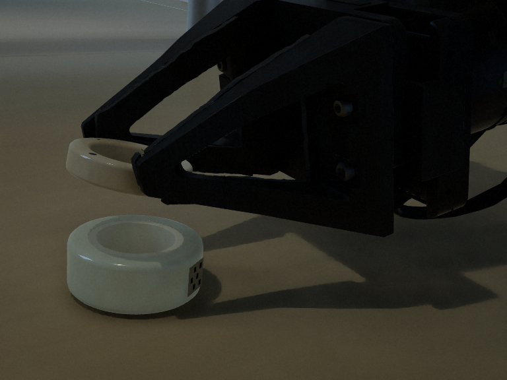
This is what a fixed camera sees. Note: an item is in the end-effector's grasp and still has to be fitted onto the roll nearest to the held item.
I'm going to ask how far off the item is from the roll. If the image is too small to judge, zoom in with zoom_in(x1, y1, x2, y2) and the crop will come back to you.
zoom_in(0, 30, 310, 340)
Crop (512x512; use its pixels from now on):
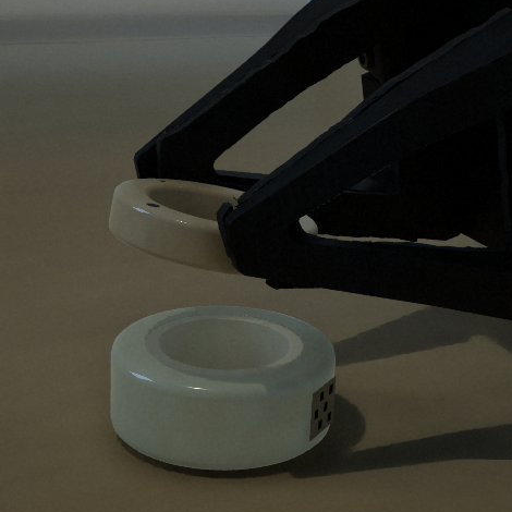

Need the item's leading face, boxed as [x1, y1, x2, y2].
[108, 216, 310, 278]

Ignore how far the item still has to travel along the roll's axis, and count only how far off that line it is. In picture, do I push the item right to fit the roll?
Yes

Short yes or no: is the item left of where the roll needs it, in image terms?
Yes

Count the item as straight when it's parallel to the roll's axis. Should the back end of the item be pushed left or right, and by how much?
Left, 9°

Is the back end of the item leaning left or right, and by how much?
Right, 9°

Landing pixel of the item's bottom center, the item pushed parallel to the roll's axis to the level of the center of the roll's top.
[207, 345]

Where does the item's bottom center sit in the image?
[210, 246]

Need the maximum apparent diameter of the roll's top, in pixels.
223

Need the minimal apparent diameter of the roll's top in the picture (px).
86

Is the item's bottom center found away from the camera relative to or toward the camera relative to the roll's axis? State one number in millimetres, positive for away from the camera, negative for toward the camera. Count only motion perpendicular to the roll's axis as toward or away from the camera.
-1.8

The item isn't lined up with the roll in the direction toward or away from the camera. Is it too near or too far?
Too near

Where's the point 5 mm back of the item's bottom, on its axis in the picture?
[215, 221]

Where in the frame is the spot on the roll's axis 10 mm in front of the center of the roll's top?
[227, 295]

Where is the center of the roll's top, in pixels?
[225, 342]

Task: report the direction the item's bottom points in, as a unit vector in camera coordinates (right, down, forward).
[-0.23, 0.95, 0.22]

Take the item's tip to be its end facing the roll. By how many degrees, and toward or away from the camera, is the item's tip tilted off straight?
4 degrees, toward the camera.

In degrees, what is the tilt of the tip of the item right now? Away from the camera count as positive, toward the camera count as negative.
-4°

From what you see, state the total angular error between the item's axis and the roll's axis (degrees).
10
